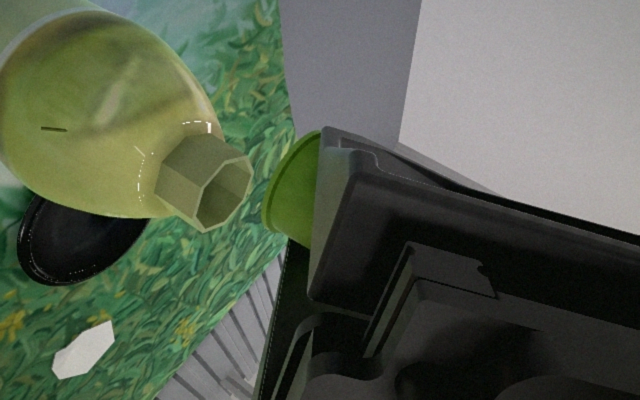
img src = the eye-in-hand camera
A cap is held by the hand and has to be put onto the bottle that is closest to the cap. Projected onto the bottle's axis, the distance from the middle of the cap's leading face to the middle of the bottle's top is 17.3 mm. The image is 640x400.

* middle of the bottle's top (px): (224, 194)
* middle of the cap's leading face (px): (297, 181)
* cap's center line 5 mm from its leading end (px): (311, 189)
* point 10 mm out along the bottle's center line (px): (250, 211)
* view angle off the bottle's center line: 61°
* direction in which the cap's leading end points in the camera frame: [-0.81, -0.47, 0.34]
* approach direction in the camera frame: [-0.81, -0.49, 0.33]
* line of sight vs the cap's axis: 67°
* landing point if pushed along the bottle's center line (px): (251, 154)

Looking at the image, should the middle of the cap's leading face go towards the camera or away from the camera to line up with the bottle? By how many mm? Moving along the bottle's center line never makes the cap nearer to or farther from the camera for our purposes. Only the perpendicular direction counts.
towards, 0.7 mm

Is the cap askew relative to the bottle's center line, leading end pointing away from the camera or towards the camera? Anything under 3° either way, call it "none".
none

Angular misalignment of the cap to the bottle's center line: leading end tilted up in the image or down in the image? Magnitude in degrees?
down, 1°

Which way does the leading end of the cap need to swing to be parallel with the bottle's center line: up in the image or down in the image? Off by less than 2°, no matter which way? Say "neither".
neither
